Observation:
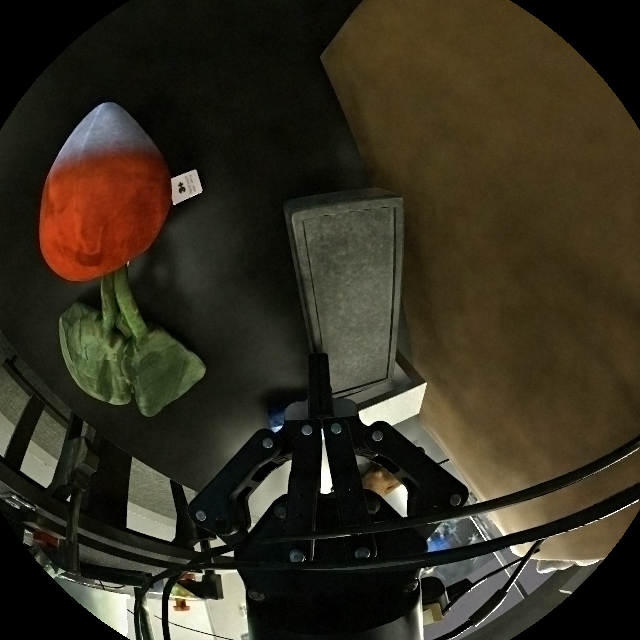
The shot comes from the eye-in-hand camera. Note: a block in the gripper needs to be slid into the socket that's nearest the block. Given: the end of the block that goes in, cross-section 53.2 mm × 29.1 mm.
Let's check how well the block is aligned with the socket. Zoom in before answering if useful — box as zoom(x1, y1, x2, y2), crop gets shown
zoom(240, 130, 550, 440)
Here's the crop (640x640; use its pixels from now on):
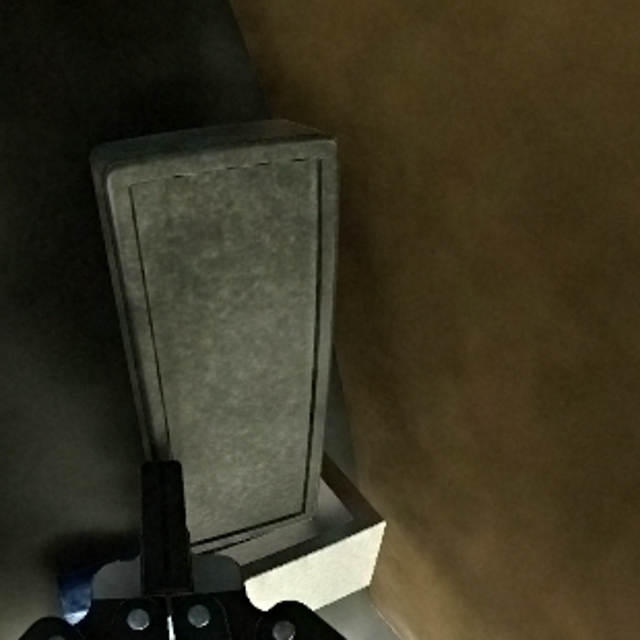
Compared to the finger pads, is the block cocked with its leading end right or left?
right
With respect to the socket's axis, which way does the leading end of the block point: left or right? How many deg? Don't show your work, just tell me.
0 degrees
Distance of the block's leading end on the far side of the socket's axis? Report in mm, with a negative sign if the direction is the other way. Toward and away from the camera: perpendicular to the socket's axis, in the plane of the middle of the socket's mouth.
-3
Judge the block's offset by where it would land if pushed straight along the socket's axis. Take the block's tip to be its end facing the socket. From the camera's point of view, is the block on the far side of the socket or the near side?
The near side
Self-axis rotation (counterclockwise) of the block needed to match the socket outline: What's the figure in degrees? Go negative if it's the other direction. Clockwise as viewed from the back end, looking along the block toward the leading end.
5
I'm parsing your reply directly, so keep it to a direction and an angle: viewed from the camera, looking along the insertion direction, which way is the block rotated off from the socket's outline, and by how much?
clockwise 5°
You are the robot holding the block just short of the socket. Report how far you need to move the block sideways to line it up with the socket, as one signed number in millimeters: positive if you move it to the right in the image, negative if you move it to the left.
+15 mm
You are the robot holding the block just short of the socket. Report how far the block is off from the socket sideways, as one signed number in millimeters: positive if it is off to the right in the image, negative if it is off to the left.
-15 mm
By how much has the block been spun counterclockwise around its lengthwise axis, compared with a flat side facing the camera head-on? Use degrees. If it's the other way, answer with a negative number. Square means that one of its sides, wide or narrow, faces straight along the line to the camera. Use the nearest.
16
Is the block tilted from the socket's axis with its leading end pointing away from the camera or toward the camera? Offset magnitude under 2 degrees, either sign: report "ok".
away
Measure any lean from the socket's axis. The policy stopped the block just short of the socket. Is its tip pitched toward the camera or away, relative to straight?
Its tip is pitched away from the camera.
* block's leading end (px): (234, 511)
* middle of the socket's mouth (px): (274, 518)
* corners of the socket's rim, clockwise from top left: (193, 514), (315, 471), (355, 519), (223, 572)
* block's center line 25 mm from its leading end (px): (231, 463)
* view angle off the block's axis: 39 degrees
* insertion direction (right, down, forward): [0.12, 0.82, 0.56]
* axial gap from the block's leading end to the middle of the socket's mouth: 8 mm
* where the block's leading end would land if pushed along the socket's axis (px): (234, 525)
